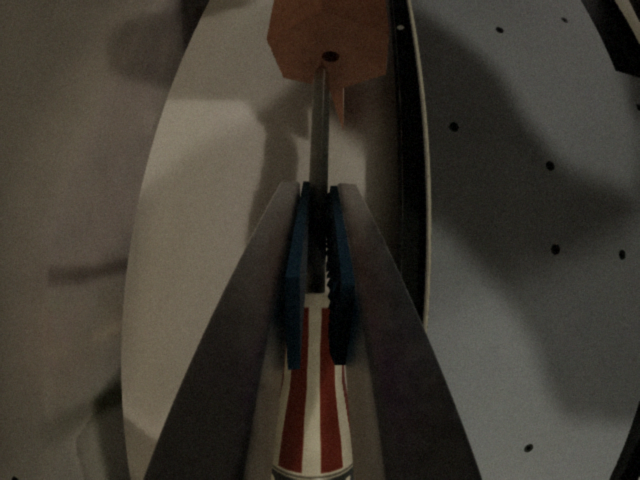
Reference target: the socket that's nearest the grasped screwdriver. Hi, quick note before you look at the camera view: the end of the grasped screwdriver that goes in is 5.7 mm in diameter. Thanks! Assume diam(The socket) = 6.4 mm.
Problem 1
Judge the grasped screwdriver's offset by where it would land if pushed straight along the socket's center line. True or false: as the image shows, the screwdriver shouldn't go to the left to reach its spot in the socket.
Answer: True
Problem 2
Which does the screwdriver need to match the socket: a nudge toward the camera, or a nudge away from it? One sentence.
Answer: It needs a nudge away from the camera.
